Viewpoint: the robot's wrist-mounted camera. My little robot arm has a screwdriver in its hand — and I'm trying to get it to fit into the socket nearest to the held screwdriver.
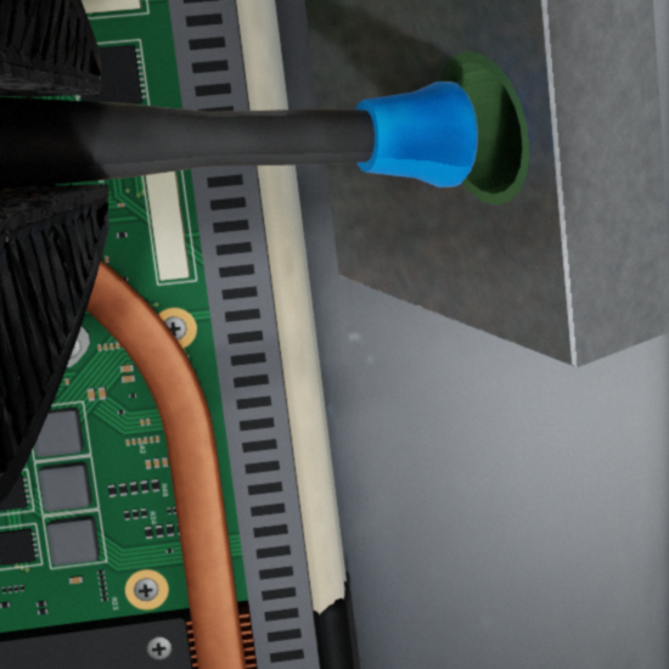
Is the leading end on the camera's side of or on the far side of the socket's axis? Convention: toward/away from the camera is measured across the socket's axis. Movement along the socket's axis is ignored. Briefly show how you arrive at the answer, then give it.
Leading end at (458, 134), socket at (481, 128)
Gap along the axis ≈ 4.9 mm
Pushed straight in, it lands at (487, 126)
Its miss has a component of 6.5 px towards the camera
Scale that way ≈ 4.01 px/mm
Offset = 6.5 / 4.01 = 1.6 mm
Final answer: Camera's side
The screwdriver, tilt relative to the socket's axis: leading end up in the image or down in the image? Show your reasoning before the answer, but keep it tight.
Leading end at (458, 134)
50 mm back along its center line: (76, 141)
If it were straight, that would be at (106, 221)
The difference has a component of 86.6 px up in the image
At about 8.49 px/mm, that's 86.6 / 8.49 = 10.2 mm
Its tail end leans asin(10.2 / 50) = 12° that way, so its leading end points down in the image
Final answer: Down
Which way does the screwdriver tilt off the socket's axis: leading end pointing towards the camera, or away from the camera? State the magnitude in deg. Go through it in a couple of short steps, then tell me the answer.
If it were straight, the screwdriver would be seen about 57° from end-on
It's seen about 65° from end-on
Its tail end leans 65 - 57 = 8° away from the camera, so its leading end points towards the camera
Final answer: Towards, 8°
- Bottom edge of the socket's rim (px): (498, 193)
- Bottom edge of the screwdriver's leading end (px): (462, 186)
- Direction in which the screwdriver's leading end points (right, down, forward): [0.85, -0.04, 0.53]
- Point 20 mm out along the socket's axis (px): (357, 159)
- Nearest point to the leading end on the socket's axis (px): (452, 136)
